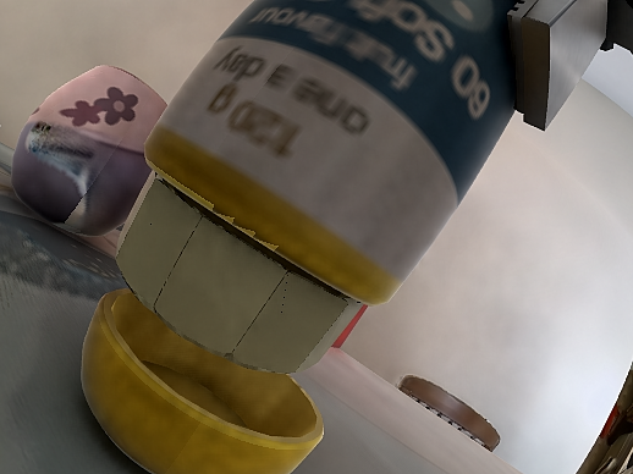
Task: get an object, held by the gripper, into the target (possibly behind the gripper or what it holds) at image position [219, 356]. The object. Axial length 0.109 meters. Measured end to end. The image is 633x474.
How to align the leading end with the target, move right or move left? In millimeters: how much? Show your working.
Leading end at (220, 295), target at (219, 356)
Gap along the axis ≈ 12.6 mm
Pushed straight in, it lands at (193, 338)
Its miss has a component of 31.7 px left
Scale that way ≈ 4.13 px/mm
Offset = 31.7 / 4.13 = 7.7 mm
=> 7.7 mm right
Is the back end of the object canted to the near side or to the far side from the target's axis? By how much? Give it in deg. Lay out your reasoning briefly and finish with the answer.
Leading end at (220, 295)
50 mm back along its center line: (342, 115)
If it were straight, that would be at (332, 130)
The difference has a component of 21.2 px to the near side
At about 1.98 px/mm, that's 21.2 / 1.98 = 10.7 mm
Its back end leans asin(10.7 / 50) = 12° that way, so its leading end points to the far side
=> 12° to the near side
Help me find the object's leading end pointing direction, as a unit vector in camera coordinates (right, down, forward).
[-0.56, 0.79, 0.25]
